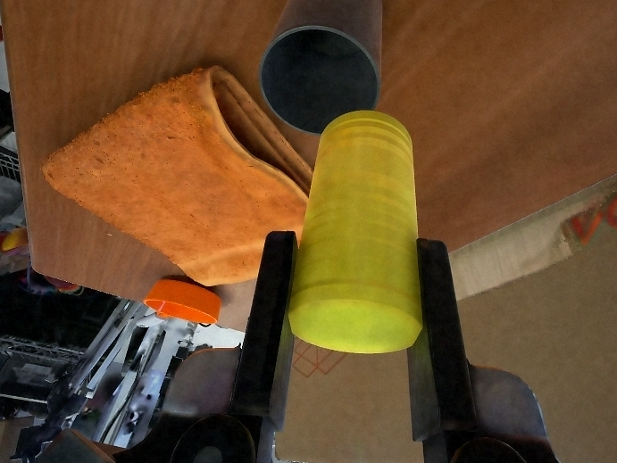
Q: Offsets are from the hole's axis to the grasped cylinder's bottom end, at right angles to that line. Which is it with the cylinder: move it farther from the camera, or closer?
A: Move it closer to the camera, 2.4 mm.
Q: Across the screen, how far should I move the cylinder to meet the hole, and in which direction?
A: 18.4 mm to the left
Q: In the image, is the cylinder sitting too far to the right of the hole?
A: Yes
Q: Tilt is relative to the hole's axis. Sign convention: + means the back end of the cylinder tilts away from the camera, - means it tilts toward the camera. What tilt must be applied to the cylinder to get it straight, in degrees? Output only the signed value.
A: +1.8
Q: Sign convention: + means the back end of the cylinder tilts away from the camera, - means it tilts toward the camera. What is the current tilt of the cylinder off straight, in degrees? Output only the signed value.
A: -1.8
